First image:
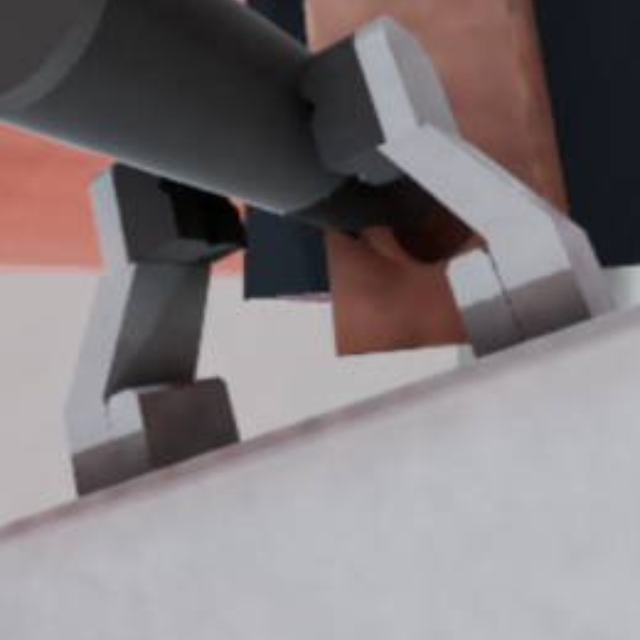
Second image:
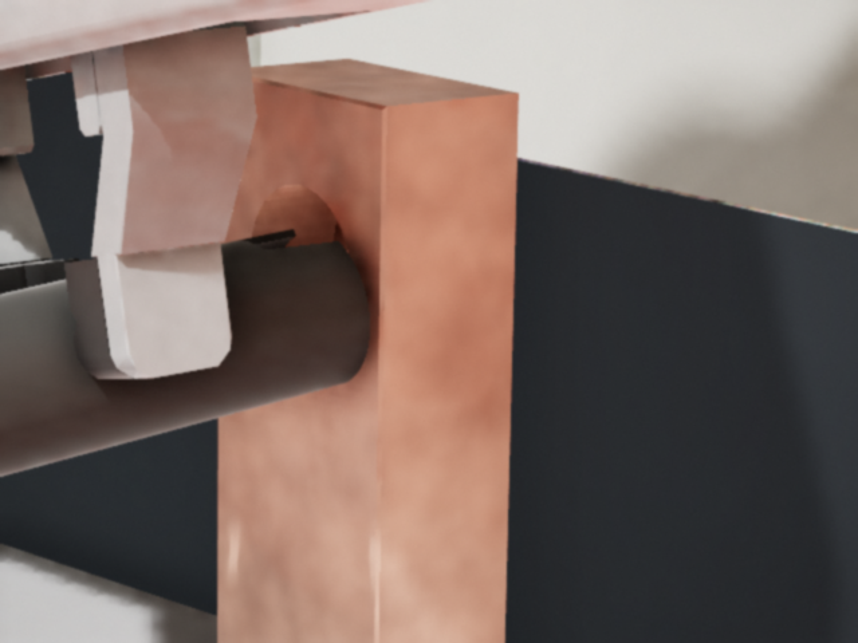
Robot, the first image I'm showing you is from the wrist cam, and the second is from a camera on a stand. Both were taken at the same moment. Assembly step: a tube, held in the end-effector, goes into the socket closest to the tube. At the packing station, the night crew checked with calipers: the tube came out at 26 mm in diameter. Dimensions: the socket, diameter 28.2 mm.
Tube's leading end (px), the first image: (380, 178)
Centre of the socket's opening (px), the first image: (418, 192)
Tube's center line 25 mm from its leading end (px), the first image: (319, 147)
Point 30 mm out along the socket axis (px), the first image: (352, 169)
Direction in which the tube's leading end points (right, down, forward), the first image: [0.46, 0.26, 0.85]
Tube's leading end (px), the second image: (319, 305)
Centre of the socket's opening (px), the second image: (299, 271)
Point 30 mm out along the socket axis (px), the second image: (141, 293)
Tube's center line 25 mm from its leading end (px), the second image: (190, 337)
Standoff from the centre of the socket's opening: 0.0012 m
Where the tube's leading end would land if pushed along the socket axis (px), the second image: (325, 304)
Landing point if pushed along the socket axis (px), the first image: (382, 179)
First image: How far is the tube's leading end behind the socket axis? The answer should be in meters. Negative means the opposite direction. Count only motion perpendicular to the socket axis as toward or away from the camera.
0.0083
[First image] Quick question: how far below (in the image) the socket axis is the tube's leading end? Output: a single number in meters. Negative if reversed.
-0.0002
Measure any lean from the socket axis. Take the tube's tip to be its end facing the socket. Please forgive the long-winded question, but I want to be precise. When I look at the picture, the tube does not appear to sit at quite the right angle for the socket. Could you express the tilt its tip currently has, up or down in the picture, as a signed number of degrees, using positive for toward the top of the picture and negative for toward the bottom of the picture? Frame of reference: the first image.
-3.2°
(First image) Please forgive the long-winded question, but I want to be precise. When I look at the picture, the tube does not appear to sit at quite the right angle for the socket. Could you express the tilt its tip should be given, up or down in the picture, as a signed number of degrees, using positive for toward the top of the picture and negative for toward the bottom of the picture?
+3.2°
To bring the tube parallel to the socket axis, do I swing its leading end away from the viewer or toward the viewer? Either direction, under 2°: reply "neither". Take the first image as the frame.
Away
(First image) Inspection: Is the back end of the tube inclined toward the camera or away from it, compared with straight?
The back end is inclined 3.2° away from the camera.
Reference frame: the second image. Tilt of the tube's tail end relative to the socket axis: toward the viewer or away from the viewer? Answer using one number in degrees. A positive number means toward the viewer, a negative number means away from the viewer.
0.1
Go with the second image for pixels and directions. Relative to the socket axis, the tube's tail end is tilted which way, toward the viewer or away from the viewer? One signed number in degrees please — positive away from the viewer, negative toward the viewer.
-0.1
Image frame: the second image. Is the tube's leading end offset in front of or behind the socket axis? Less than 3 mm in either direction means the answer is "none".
In front
